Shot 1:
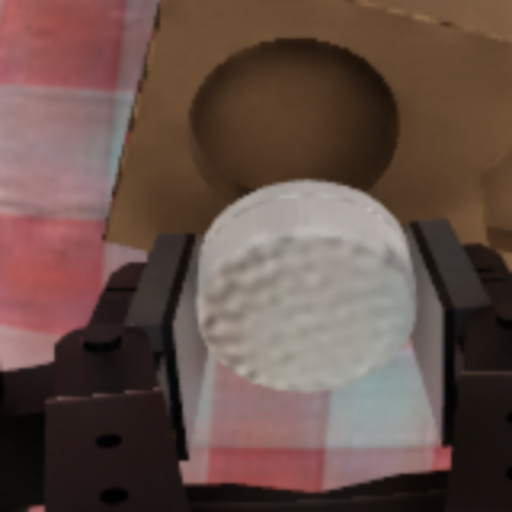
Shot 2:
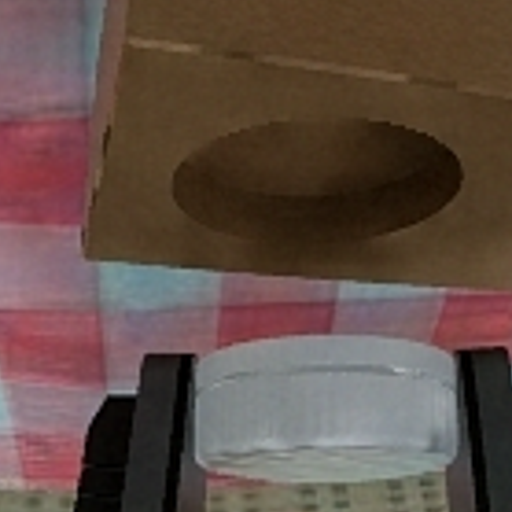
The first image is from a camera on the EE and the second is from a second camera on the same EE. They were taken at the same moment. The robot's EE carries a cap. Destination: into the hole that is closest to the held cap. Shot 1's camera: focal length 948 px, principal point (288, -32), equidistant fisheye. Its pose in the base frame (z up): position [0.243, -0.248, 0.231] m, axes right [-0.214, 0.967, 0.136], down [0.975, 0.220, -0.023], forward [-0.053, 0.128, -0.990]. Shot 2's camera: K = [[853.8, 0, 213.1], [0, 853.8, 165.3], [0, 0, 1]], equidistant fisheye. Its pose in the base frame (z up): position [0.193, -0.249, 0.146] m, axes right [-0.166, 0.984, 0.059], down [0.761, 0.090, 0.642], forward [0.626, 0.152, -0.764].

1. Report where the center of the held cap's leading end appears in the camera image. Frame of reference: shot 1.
(304, 267)

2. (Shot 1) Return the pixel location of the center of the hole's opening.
(293, 133)

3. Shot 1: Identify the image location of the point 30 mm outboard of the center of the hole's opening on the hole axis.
(302, 235)

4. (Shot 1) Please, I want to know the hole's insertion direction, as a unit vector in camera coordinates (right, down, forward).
[-0.04, -0.37, 0.93]

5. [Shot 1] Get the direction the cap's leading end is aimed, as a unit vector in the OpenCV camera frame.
[-0.02, -0.34, 0.94]

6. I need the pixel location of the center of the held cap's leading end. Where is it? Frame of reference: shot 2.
(325, 371)

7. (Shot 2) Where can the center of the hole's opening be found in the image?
(317, 190)

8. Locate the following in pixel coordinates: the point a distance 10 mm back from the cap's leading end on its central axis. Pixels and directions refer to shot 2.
(326, 442)

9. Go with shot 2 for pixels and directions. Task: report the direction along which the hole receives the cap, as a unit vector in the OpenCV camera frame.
[0.01, -0.89, 0.45]

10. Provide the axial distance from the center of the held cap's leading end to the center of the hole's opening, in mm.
21 mm

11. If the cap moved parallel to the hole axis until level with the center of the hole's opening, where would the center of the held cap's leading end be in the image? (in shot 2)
(320, 231)

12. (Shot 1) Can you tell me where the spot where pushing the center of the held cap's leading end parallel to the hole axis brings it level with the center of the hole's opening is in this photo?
(298, 196)

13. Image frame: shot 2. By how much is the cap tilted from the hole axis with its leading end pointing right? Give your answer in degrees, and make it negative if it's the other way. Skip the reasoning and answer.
1

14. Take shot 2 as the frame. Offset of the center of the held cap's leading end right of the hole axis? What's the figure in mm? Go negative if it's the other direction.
0

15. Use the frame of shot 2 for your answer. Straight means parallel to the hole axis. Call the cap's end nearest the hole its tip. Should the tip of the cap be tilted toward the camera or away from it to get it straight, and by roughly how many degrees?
Toward the camera, 2°

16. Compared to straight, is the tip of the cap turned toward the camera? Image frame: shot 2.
No

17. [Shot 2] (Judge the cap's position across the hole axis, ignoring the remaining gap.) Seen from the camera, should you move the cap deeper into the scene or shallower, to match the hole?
Shallower

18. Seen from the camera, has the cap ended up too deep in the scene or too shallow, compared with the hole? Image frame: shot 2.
Too deep
